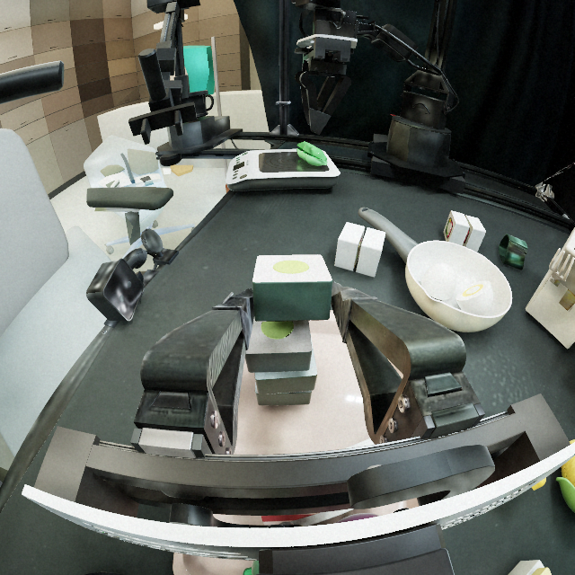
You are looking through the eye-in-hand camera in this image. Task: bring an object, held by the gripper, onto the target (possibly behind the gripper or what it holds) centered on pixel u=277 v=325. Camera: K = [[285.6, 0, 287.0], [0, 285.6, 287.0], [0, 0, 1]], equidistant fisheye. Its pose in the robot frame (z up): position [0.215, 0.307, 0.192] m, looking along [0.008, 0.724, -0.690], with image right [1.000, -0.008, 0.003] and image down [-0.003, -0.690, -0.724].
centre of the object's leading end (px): [290, 303]
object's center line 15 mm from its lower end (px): [291, 277]
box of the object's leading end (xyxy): [254, 288, 330, 322]
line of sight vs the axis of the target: 39°
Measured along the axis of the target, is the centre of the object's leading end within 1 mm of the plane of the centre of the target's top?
no
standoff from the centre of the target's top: 14.6 mm
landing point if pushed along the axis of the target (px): [290, 320]
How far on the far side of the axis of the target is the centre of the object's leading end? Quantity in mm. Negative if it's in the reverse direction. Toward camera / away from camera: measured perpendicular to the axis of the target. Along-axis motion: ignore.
3.4
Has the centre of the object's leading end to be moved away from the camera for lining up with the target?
no
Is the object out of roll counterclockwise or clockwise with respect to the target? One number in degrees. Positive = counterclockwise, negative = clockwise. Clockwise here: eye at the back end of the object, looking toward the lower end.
-1
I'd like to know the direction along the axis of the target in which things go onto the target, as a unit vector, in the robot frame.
[0.00, 0.00, -1.00]
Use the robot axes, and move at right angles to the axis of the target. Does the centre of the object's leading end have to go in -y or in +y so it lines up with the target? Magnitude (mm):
-y, 3.5 mm
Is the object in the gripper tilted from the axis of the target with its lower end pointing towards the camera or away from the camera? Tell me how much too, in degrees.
towards, 18°
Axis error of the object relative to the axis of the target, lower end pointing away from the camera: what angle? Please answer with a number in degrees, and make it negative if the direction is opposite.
-18
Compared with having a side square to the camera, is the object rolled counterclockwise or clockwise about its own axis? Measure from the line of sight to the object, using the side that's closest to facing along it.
counterclockwise
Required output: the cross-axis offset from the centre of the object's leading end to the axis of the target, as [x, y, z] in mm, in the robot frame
[-7.6, -3.5, 0.0]
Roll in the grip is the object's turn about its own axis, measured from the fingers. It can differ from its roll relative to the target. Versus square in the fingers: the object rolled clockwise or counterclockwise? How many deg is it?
clockwise, 1°
